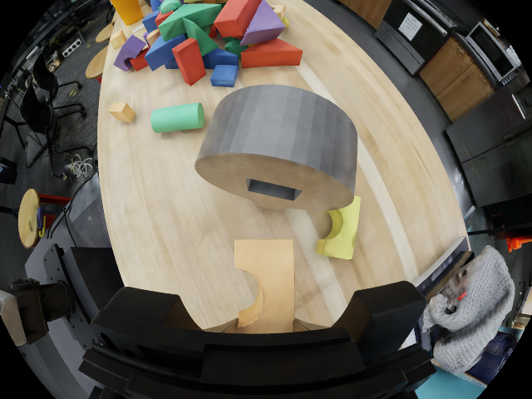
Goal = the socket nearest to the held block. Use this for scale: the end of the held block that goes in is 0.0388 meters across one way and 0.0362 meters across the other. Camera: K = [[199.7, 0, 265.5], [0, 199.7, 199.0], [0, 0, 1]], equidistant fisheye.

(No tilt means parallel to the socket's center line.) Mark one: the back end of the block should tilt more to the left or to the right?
left
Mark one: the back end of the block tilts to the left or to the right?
right
